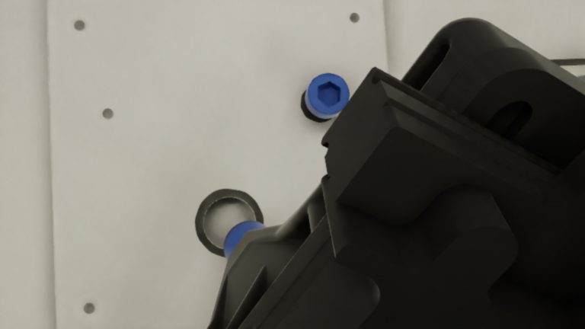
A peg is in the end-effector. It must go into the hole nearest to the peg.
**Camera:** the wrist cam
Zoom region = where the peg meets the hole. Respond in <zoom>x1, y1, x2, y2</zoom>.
<zoom>200, 149, 380, 329</zoom>
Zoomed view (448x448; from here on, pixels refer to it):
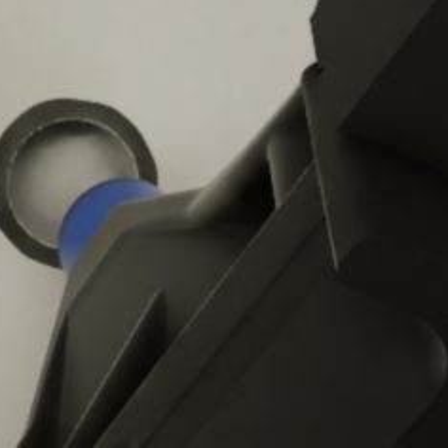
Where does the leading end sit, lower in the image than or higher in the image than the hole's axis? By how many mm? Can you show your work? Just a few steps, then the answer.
Leading end at (120, 239), hole at (73, 184)
Gap along the axis ≈ 5.7 mm
Pushed straight in, it lands at (118, 237)
Its miss has a component of 53.7 px toward the bottom of the picture
Scale that way ≈ 7.79 px/mm
Offset = 53.7 / 7.79 = 6.9 mm
Answer: 6.9 mm lower
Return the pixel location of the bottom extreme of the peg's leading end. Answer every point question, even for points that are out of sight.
(116, 301)
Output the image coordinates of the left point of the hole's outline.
(5, 184)
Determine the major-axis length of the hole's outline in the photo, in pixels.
134
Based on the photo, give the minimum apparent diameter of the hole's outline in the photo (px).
131
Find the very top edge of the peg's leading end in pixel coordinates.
(124, 176)
